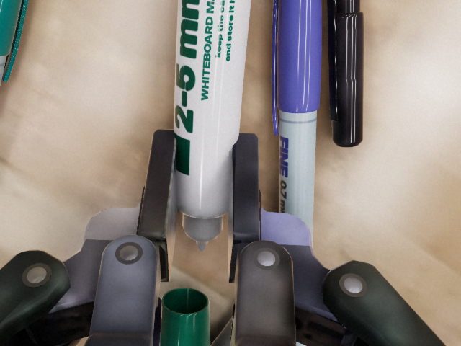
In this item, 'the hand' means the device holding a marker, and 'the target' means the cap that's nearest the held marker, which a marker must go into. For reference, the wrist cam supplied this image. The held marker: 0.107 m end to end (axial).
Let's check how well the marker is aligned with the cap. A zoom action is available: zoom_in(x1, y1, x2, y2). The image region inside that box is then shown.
zoom_in(20, 106, 260, 346)
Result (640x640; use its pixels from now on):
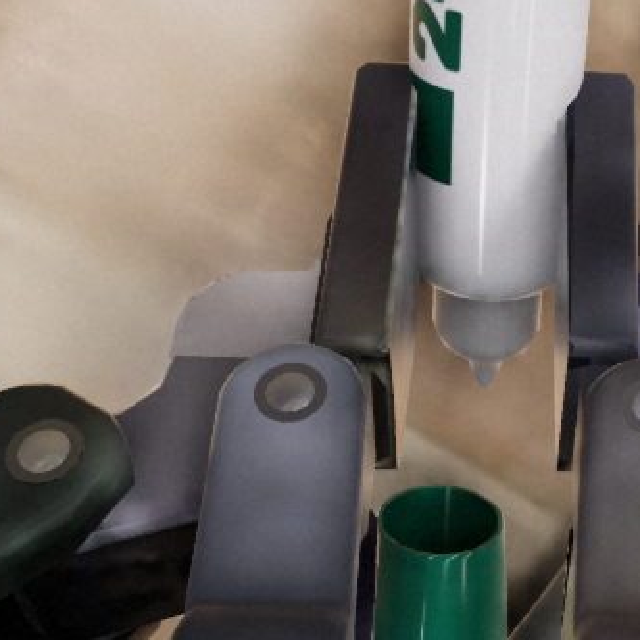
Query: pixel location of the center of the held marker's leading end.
(484, 385)
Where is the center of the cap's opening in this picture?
(440, 519)
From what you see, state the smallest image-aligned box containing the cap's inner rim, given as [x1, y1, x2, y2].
[381, 487, 498, 554]
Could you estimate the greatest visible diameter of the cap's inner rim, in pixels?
117 px
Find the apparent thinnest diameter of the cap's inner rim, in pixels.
67 px
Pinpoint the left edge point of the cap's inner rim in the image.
(381, 516)
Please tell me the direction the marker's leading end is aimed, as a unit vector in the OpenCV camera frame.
[-0.07, 0.90, 0.42]
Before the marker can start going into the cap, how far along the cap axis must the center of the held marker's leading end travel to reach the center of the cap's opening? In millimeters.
20.1 mm
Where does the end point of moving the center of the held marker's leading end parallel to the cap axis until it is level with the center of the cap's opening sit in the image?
(473, 535)
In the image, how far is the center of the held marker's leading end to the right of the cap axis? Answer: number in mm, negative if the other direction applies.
+4.0
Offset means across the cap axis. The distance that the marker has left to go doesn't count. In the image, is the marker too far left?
No
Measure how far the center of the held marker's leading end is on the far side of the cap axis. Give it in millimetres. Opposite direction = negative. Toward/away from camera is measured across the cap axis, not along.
-3.0
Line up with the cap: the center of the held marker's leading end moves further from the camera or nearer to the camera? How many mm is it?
further, 3.0 mm
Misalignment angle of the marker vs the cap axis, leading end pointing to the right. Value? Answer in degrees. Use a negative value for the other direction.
+1
